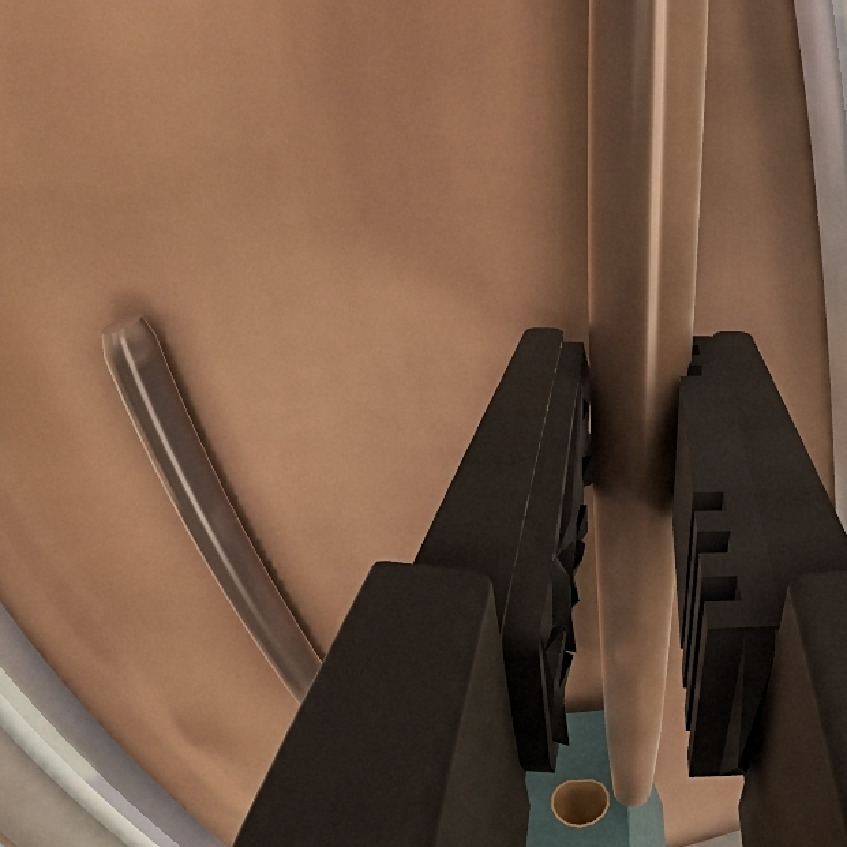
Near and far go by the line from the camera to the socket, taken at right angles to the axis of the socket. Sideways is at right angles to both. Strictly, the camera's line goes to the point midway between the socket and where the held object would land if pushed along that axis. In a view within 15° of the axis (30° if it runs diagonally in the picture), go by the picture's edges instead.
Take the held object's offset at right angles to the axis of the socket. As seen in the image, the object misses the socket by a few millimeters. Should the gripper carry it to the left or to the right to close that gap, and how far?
To the left, 8.0 mm
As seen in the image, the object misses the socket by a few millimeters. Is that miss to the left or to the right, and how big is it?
To the right, 8.0 mm
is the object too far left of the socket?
no
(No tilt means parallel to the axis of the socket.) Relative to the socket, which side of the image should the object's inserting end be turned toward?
Right
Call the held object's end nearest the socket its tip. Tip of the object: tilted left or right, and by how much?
Left by 10°
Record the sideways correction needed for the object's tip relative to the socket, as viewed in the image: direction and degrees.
Right, 10°
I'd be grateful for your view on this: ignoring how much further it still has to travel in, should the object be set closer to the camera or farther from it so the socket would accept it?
farther
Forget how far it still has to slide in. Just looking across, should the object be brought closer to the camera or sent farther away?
farther away
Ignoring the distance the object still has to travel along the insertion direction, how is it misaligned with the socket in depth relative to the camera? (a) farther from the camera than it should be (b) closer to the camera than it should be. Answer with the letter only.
b
